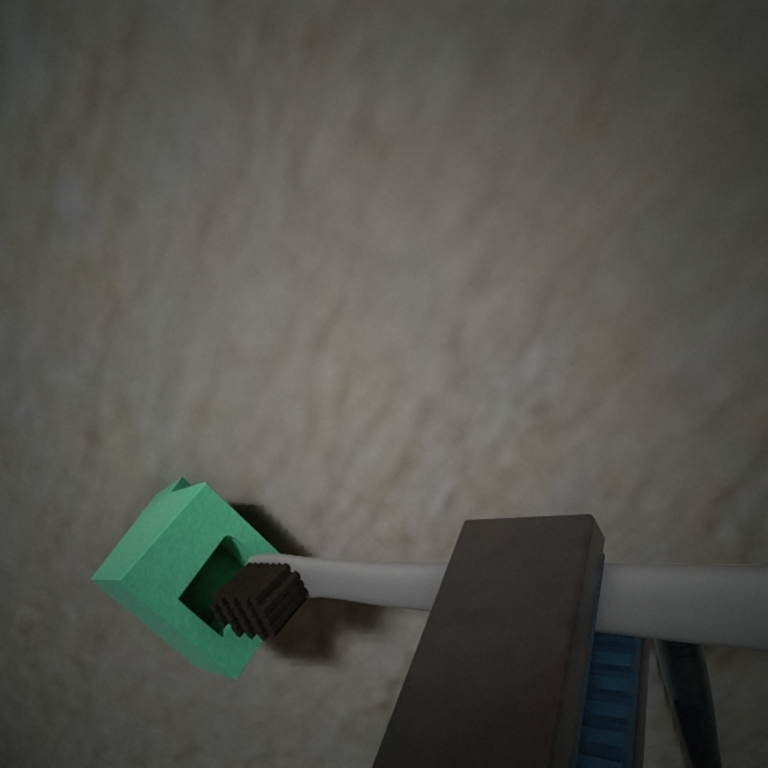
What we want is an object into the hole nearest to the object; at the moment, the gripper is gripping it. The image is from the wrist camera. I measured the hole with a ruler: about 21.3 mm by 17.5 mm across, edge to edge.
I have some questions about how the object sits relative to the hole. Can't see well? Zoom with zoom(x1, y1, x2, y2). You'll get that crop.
zoom(70, 410, 420, 760)
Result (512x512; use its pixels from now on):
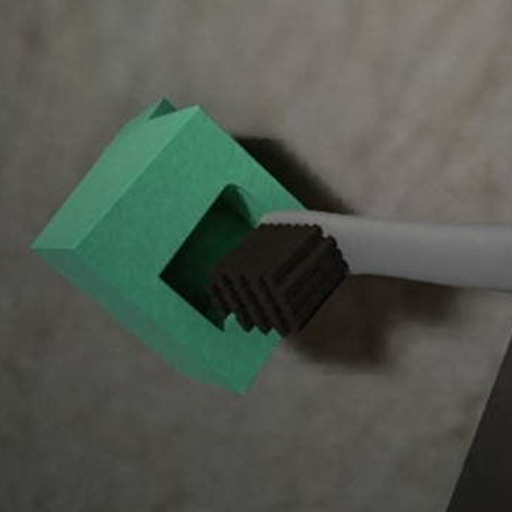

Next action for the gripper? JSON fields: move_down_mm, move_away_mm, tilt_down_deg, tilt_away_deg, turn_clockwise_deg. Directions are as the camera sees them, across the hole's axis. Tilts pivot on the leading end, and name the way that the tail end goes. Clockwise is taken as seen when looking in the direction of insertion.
{"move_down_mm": -2.1, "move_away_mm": 2.2, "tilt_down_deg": -1, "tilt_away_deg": -14, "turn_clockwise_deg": -14}
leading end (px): (241, 267)
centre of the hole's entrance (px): (229, 254)
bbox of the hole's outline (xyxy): [154, 176, 296, 335]
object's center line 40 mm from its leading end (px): (416, 278)
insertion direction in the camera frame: [-0.61, 0.24, 0.75]
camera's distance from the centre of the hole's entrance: 17.2 cm
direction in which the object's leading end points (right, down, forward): [-0.78, 0.17, 0.60]

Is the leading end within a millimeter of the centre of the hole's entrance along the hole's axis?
no
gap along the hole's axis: 10.4 mm
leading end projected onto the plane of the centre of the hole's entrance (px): (216, 265)
